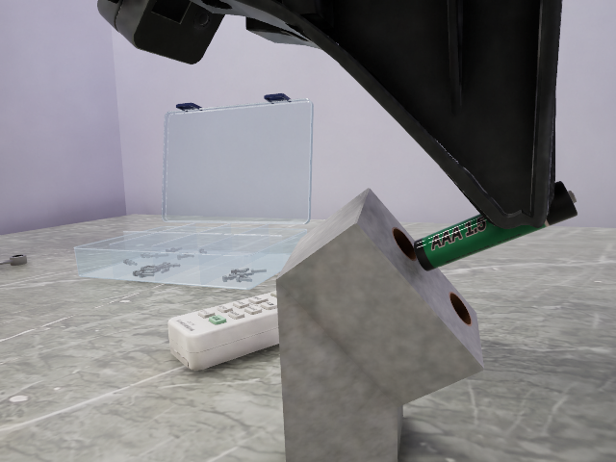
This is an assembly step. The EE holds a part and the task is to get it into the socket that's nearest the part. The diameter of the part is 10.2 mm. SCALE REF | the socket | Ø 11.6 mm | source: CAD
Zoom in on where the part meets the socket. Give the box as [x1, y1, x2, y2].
[370, 170, 540, 340]
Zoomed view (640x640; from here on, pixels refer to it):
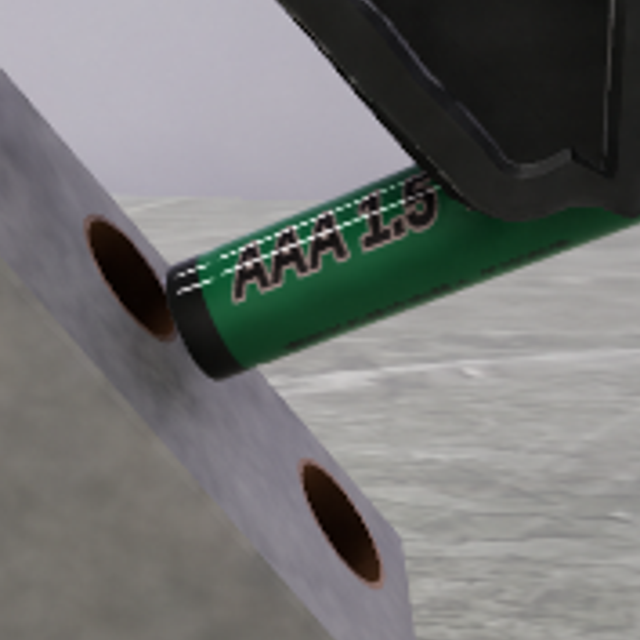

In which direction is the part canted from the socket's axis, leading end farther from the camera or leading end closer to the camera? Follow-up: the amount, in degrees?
2° closer

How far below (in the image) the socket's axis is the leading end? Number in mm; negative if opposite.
6

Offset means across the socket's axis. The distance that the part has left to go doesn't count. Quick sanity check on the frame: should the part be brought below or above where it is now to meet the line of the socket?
Above

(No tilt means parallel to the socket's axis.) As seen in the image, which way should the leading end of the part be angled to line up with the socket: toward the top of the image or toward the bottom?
bottom

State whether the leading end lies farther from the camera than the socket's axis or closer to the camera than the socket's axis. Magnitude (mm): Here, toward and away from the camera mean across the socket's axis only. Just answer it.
4 mm closer

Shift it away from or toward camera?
Away
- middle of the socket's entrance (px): [131, 277]
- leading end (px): [188, 325]
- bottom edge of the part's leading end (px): [214, 383]
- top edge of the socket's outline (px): [93, 220]
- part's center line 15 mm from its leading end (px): [364, 256]
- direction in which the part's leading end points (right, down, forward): [-0.80, 0.39, 0.46]
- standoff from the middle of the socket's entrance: 3 mm
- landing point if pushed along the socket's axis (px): [156, 345]
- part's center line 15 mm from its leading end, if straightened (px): [347, 228]
